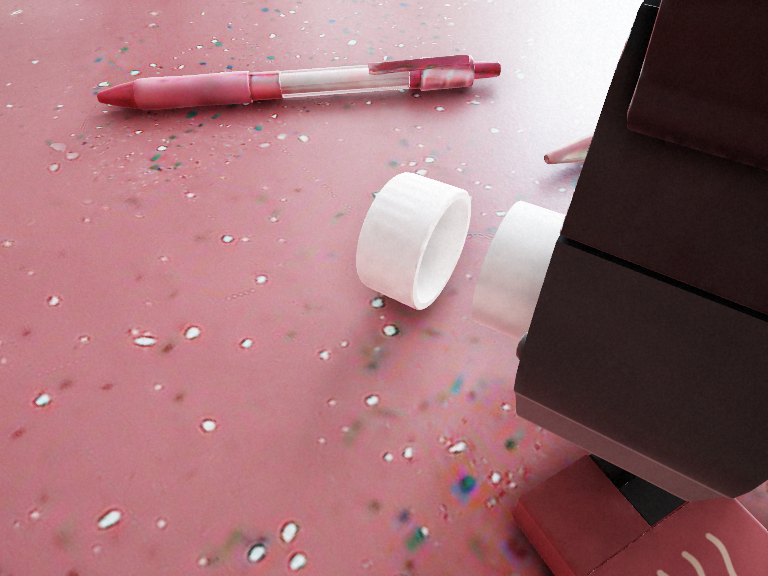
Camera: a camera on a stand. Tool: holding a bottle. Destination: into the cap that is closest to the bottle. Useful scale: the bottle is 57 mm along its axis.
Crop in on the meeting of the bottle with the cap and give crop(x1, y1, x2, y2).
crop(310, 110, 580, 380)
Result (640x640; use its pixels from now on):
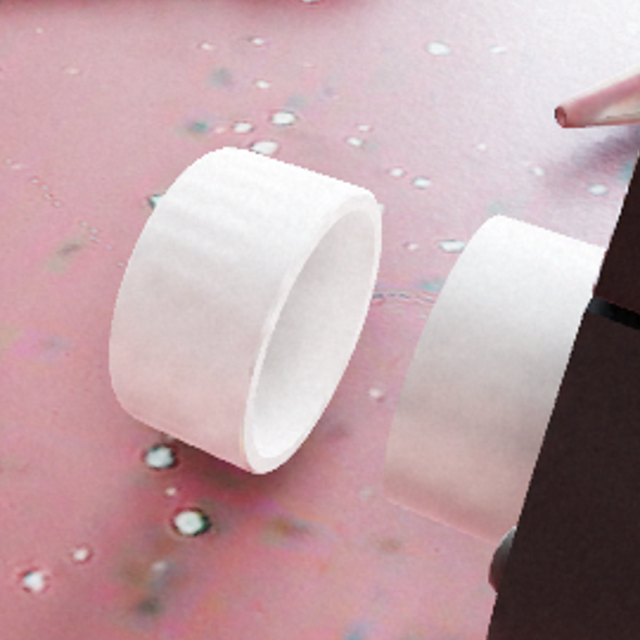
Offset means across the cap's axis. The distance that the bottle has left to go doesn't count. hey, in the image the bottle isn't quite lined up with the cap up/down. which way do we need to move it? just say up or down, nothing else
down
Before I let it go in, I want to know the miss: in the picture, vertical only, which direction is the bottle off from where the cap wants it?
Up
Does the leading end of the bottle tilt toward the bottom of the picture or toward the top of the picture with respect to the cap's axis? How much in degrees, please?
Down, 1°
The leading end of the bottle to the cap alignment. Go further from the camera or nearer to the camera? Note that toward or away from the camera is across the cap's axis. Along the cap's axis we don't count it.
Further
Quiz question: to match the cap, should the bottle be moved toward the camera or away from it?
Away from it
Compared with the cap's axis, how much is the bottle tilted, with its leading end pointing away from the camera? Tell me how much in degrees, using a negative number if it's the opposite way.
0
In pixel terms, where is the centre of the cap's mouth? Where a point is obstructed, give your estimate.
(316, 335)
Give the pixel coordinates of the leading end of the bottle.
(447, 361)
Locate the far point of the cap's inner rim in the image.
(349, 347)
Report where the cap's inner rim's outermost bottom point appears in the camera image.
(266, 458)
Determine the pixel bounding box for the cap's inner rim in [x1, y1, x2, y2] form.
[251, 209, 374, 457]
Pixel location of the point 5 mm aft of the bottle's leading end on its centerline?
(502, 381)
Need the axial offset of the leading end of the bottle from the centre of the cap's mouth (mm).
16 mm
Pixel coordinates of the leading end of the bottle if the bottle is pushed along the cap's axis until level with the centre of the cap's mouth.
(278, 295)
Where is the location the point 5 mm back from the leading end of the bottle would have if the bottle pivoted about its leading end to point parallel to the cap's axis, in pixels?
(502, 382)
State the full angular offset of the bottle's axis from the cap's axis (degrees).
1°
